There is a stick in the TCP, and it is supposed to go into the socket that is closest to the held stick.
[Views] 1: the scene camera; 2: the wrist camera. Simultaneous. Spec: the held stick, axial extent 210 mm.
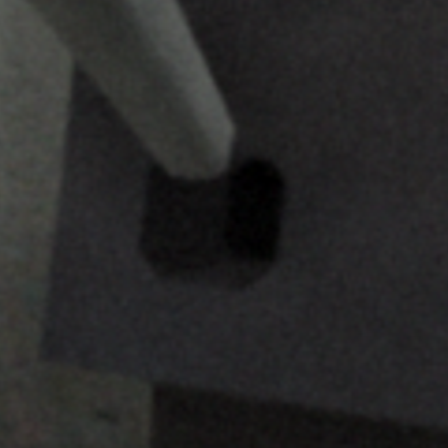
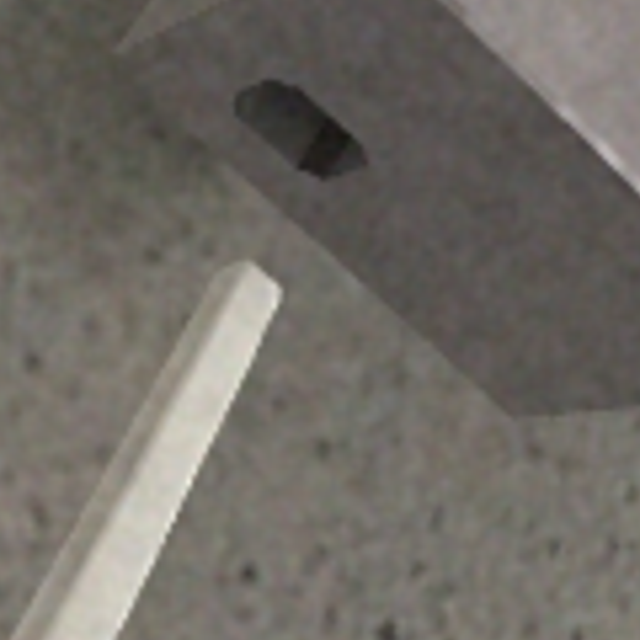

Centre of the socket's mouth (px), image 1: [210, 215]
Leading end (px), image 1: [199, 148]
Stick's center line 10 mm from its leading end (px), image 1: [163, 91]
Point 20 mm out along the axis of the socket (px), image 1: [141, 218]
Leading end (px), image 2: [252, 277]
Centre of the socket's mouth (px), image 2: [298, 130]
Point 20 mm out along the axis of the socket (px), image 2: [172, 322]
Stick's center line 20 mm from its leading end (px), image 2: [151, 471]
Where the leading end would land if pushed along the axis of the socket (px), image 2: [344, 134]
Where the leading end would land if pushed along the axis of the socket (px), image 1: [240, 157]

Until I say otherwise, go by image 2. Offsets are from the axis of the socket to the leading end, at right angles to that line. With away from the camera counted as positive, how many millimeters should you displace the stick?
3.8 mm

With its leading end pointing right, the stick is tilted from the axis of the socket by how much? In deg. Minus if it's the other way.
-4

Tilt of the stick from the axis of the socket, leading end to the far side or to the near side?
Far side

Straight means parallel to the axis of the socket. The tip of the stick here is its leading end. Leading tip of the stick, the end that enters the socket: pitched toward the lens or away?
Away
